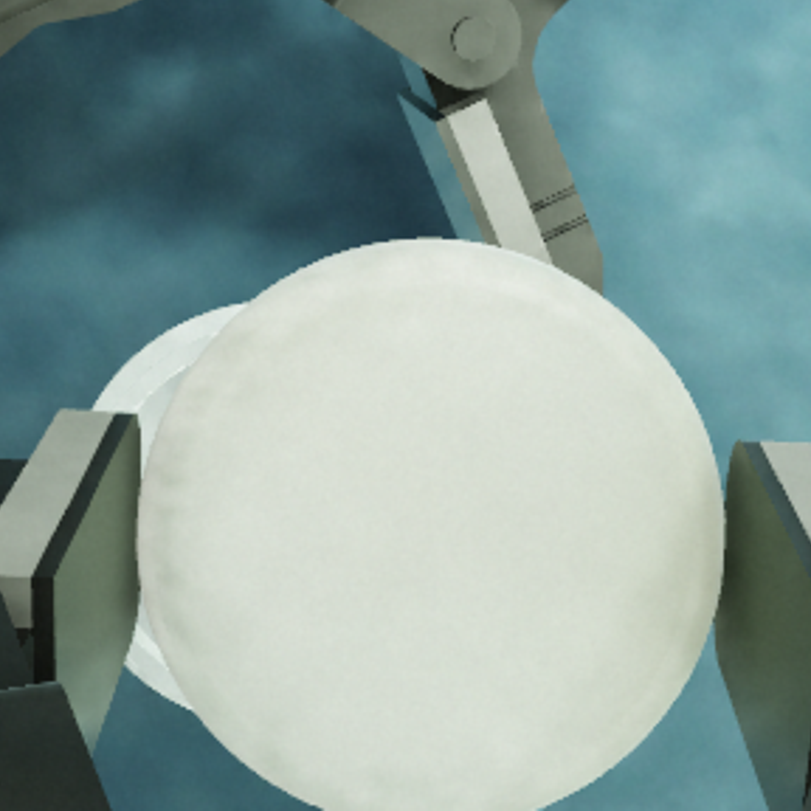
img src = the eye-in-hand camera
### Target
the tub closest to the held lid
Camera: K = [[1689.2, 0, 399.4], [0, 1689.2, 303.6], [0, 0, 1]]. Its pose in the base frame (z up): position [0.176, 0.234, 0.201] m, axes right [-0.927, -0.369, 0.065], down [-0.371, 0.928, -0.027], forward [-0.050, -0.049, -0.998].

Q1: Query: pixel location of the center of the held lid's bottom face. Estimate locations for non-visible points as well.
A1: (428, 520)
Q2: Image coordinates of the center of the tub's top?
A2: (278, 521)
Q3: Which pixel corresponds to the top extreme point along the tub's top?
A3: (278, 321)
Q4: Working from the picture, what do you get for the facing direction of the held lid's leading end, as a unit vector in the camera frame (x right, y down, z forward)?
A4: [-0.01, -0.05, 1.00]
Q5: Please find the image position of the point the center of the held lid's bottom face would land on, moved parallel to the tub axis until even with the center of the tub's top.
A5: (413, 501)
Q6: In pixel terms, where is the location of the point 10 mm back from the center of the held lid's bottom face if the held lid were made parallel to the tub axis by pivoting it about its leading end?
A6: (437, 531)
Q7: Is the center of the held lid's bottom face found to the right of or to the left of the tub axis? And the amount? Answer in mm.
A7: 14.9 mm right
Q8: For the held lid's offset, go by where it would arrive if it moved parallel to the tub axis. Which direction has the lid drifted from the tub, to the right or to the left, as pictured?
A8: It has drifted to the right.
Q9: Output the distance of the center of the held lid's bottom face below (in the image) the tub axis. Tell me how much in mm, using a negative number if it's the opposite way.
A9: -2.1
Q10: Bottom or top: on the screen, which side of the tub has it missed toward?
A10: top
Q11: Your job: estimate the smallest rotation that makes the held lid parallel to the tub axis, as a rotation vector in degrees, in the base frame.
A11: [5, -2, 0]
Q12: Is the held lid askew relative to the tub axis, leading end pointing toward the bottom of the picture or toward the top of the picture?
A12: Up
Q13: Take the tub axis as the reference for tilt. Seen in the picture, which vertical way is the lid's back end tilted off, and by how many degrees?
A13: Down, 4°
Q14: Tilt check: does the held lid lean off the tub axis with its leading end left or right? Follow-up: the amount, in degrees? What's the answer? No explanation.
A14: 3° right
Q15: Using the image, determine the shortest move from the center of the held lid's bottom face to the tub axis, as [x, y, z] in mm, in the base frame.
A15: [13.1, 7.5, 0.0]
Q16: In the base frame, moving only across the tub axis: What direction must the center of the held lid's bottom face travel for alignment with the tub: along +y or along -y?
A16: +y
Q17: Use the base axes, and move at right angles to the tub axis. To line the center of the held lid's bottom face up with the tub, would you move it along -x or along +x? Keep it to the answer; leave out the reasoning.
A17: +x
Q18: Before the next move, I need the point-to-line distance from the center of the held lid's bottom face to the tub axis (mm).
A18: 15.1
